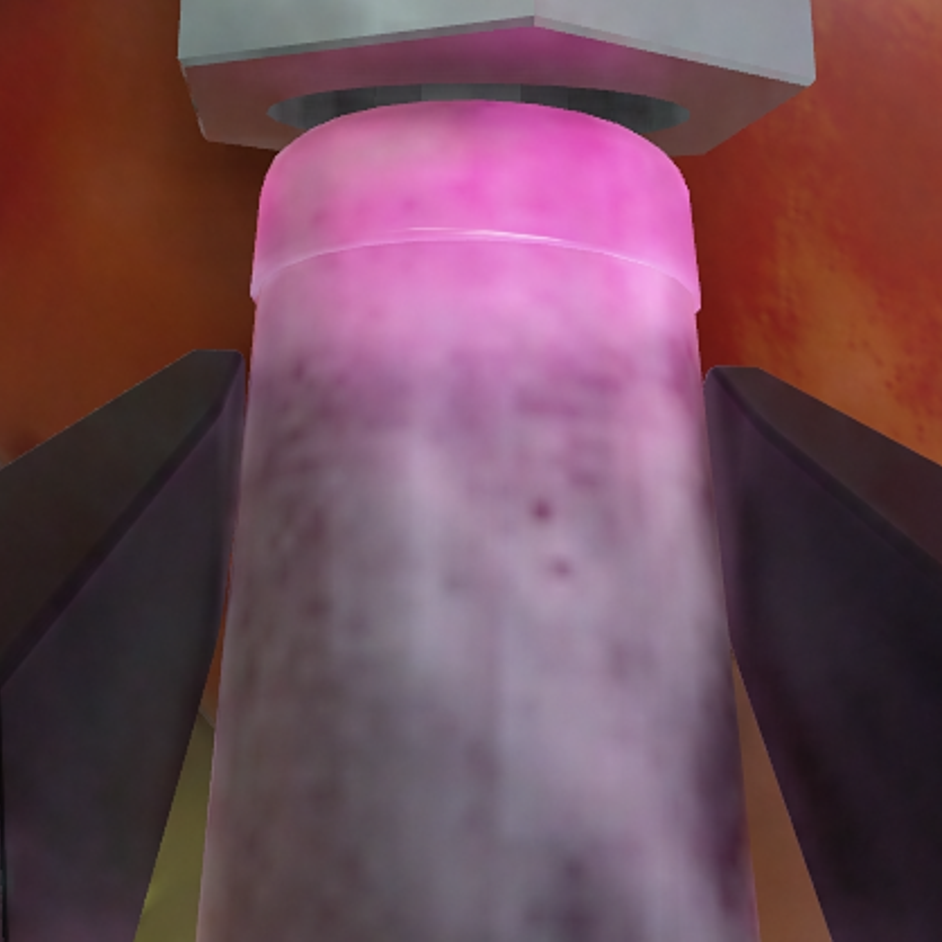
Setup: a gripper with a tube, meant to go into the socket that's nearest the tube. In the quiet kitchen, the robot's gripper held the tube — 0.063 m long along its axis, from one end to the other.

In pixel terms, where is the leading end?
(474, 152)
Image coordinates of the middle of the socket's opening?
(478, 116)
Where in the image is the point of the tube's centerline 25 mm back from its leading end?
(476, 423)
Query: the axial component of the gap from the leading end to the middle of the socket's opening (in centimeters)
0.49
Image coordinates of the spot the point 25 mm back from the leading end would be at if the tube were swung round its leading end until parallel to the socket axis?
(475, 442)
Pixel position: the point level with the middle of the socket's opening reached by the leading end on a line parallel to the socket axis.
(474, 99)
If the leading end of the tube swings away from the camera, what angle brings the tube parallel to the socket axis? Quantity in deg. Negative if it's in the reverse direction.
-21
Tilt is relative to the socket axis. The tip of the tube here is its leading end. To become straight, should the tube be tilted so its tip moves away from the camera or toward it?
It should be tilted so its tip moves toward the camera.
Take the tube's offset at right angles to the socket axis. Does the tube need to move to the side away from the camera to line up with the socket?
Yes
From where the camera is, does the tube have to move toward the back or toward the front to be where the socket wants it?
back
